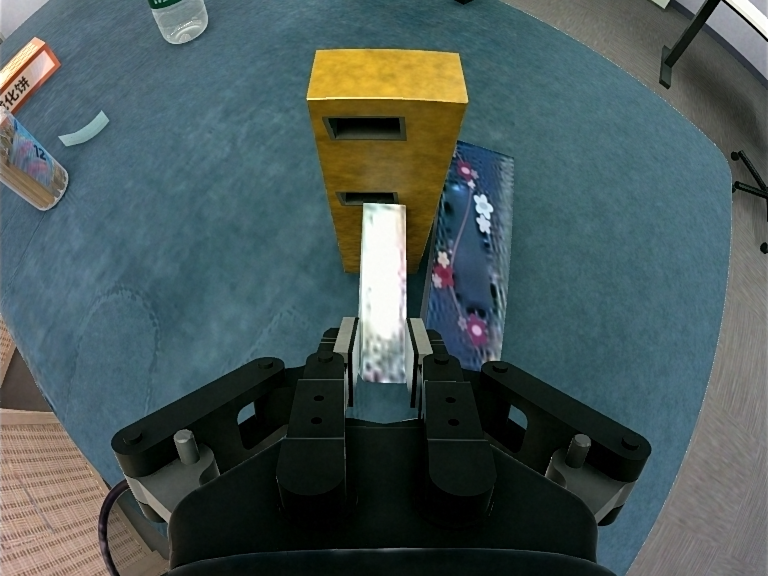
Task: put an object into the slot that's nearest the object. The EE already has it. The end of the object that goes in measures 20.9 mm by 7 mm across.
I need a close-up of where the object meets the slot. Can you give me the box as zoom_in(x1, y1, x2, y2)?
zoom_in(250, 160, 450, 360)
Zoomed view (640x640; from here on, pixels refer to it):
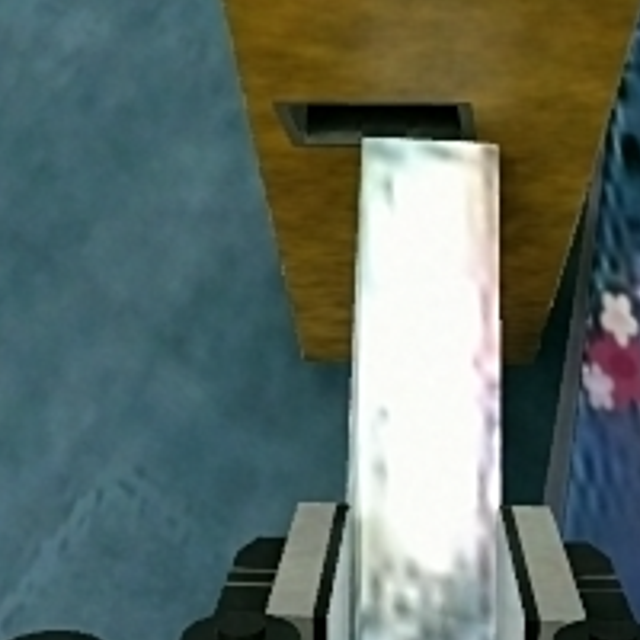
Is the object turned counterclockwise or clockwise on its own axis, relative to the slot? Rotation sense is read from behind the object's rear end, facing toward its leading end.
clockwise
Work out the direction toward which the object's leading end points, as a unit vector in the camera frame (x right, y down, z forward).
[0.02, -0.99, 0.14]
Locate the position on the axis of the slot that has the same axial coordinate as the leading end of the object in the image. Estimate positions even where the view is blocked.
(377, 132)
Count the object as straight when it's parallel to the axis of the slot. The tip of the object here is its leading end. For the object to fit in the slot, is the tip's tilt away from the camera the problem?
No
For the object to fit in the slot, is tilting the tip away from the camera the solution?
Yes
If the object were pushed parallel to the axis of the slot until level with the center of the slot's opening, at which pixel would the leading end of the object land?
(430, 140)
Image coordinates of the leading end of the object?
(430, 148)
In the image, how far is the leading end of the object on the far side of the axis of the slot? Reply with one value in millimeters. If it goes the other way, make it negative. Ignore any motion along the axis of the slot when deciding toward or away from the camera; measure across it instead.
4.3
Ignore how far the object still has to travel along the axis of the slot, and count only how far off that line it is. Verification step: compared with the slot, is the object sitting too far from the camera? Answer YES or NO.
YES
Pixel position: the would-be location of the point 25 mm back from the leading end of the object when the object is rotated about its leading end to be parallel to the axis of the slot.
(429, 305)
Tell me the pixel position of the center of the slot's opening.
(377, 124)
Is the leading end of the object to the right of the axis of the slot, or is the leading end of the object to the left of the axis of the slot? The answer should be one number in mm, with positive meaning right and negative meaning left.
7.6
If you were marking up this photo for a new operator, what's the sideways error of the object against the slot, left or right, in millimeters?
Right, 7.6 mm
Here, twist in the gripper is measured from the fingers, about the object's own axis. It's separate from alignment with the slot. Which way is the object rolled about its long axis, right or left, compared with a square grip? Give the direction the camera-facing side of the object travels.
right
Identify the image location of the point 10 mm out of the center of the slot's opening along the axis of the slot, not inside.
(376, 185)
